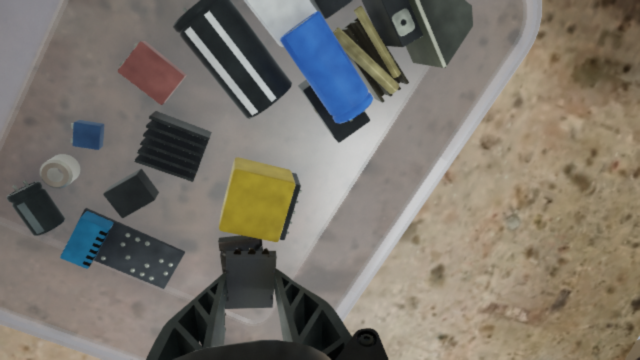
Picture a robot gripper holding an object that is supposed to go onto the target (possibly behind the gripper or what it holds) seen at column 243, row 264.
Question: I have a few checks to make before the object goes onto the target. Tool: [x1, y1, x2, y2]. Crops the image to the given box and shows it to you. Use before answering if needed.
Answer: [170, 170, 330, 330]
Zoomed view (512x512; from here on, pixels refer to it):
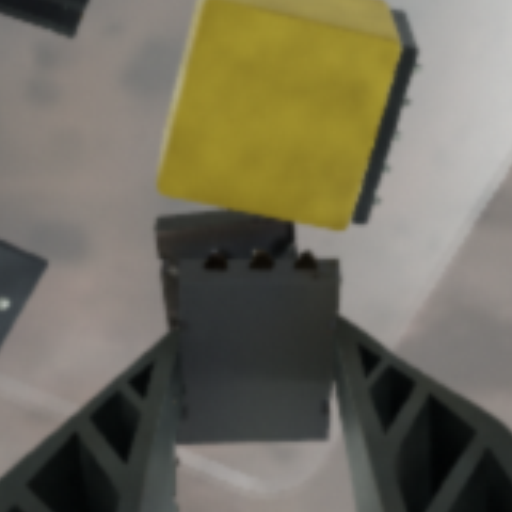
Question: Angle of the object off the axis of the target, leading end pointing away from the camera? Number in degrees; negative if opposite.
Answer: -7
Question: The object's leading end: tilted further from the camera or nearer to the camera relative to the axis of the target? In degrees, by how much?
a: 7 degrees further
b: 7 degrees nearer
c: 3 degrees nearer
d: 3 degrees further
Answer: b
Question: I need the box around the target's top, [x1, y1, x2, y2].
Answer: [153, 214, 309, 388]
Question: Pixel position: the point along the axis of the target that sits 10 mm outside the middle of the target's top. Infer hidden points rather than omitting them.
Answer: x=233, y=338
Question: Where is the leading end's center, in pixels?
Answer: x=256, y=340
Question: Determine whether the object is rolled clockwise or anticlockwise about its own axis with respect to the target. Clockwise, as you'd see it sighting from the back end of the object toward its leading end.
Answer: Clockwise
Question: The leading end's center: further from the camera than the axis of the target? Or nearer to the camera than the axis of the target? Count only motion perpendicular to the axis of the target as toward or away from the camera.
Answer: Nearer
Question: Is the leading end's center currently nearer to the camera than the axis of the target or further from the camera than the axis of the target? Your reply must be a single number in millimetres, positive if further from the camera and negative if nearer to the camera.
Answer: -6.9
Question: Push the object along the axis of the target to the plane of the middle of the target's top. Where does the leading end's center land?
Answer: x=255, y=259
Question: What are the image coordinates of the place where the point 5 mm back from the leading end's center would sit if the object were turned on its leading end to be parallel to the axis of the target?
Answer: x=256, y=361
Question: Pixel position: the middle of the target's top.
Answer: x=233, y=302
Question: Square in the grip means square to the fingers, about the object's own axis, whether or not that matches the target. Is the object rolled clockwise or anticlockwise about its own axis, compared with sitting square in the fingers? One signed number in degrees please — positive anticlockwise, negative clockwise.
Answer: -6
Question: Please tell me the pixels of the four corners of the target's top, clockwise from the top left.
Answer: x=153, y=230, x=294, y=214, x=309, y=370, x=174, y=388
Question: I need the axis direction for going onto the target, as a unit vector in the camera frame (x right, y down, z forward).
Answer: [-0.16, -0.31, 0.94]
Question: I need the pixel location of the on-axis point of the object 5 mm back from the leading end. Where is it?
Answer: x=257, y=365
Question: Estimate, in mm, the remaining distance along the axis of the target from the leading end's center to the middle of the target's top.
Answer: 22.6 mm
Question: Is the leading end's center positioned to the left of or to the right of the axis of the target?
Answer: Right
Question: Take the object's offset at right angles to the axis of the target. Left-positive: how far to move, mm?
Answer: 3.0 mm
